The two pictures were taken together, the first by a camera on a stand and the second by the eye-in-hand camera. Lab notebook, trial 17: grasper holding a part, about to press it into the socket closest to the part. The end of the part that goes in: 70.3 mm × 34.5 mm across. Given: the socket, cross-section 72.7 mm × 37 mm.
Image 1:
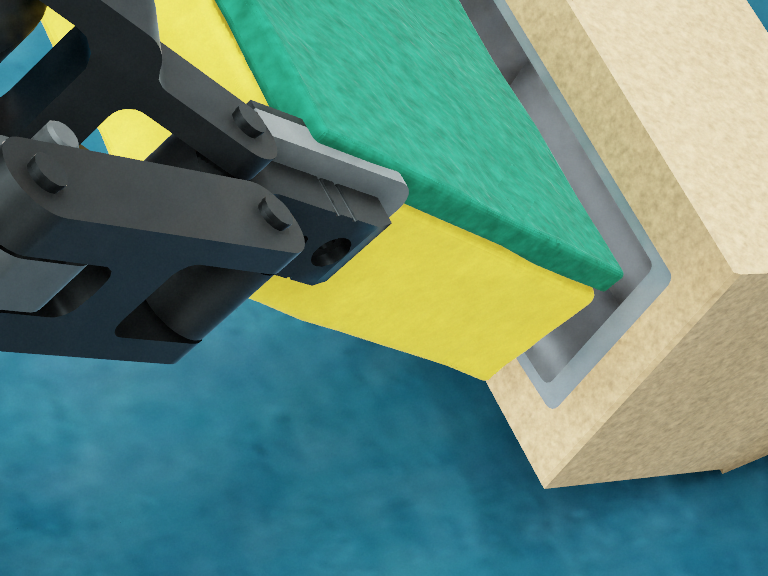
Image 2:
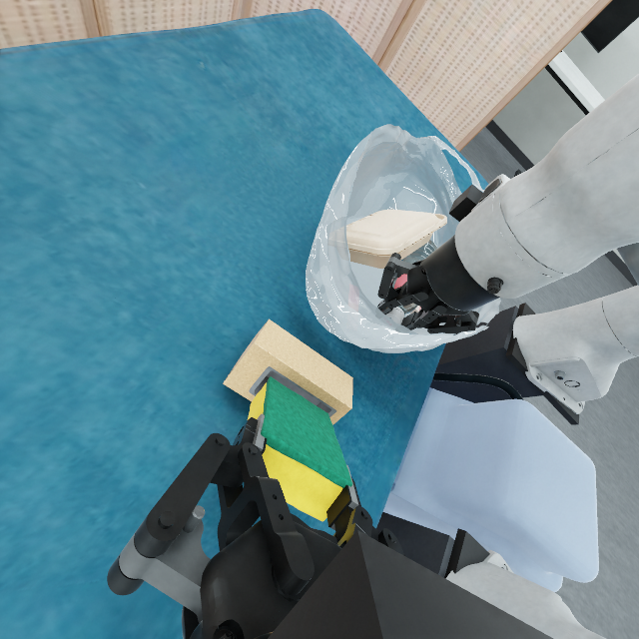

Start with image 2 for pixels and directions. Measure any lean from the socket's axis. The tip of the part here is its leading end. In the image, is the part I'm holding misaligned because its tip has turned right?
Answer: No
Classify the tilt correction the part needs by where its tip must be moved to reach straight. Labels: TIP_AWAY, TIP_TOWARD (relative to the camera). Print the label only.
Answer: TIP_TOWARD
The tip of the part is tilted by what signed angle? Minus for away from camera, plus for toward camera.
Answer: -20.9°
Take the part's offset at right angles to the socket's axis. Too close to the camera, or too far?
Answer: Too far.
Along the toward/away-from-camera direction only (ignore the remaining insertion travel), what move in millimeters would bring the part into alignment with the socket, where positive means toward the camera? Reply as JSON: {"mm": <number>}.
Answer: {"mm": 1.6}
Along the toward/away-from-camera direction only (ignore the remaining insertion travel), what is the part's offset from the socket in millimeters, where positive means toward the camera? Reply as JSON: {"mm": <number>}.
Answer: {"mm": -1.6}
